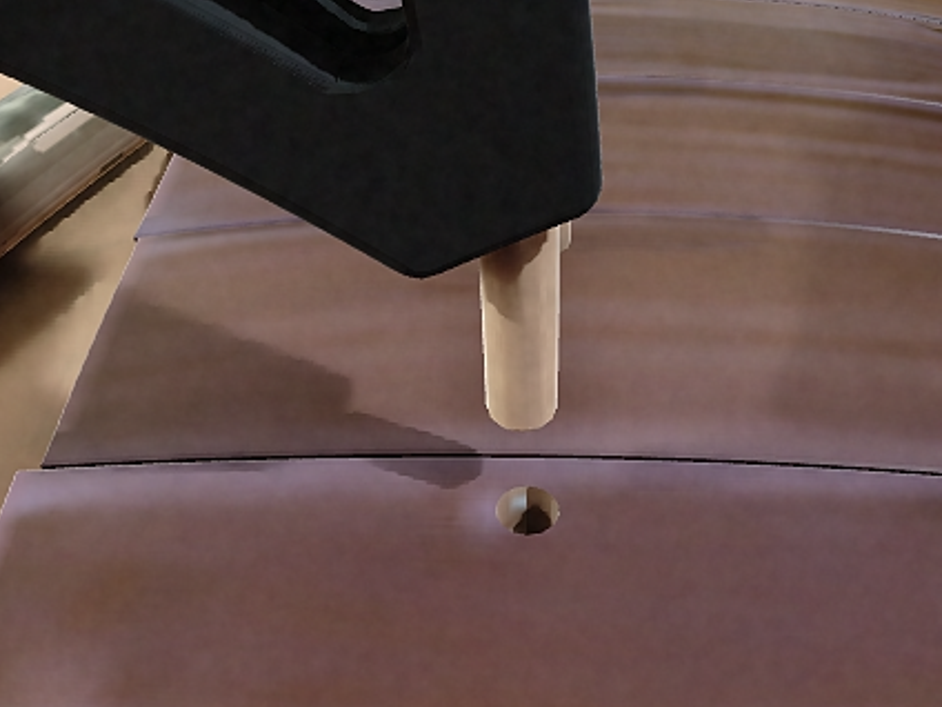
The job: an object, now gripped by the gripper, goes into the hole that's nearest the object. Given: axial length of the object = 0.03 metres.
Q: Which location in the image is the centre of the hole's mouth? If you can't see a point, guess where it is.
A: x=527, y=510

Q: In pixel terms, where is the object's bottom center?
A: x=521, y=412

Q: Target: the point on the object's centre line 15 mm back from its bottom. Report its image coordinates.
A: x=518, y=253

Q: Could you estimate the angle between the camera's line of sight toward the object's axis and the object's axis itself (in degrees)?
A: 50°

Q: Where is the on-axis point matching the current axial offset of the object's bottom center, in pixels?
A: x=527, y=440

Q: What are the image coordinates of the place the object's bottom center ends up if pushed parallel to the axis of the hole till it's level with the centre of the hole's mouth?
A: x=522, y=482

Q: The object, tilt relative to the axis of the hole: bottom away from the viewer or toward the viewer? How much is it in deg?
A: Toward, 4°

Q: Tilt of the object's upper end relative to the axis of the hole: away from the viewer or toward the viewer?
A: Away

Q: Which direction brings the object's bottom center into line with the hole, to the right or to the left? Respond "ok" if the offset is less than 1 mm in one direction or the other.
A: ok

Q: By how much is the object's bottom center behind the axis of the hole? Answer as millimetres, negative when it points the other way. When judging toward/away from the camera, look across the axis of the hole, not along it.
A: 3

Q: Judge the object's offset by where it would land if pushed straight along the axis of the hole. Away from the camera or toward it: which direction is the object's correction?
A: Toward the camera.
